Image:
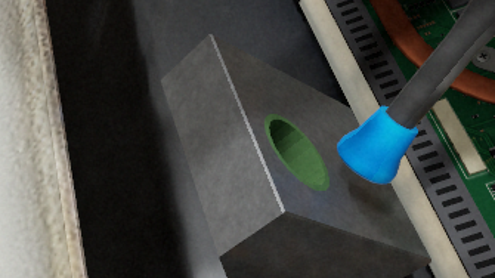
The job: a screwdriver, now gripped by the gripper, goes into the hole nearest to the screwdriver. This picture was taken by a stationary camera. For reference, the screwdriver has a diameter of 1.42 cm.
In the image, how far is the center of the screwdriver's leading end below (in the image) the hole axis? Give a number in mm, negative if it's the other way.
+10.9
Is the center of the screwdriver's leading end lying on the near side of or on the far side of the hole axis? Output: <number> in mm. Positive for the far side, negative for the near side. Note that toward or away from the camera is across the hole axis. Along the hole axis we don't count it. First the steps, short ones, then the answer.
Leading end at (361, 165), hole at (297, 151)
Gap along the axis ≈ 8.3 mm
Pushed straight in, it lands at (332, 185)
Its miss has a component of 7.1 px to the far side
Scale that way ≈ 1.59 px/mm
Offset = 7.1 / 1.59 = 4.5 mm
So: +4.5
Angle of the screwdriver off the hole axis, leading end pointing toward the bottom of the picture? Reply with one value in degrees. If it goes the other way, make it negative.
+15
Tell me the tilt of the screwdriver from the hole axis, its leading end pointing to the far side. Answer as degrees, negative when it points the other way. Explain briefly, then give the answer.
If it were straight, the screwdriver would be seen about 72° from end-on
It's seen about 71° from end-on
Its tail end leans 72 - 71 = 1° to the near side, so its leading end points to the far side
So: +1
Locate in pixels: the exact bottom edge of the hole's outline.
(322, 184)
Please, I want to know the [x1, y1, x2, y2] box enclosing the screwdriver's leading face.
[334, 145, 388, 187]
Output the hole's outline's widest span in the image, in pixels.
80 px
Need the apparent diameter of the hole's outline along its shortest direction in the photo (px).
30 px
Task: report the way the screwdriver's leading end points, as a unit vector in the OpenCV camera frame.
[-0.44, 0.75, 0.50]
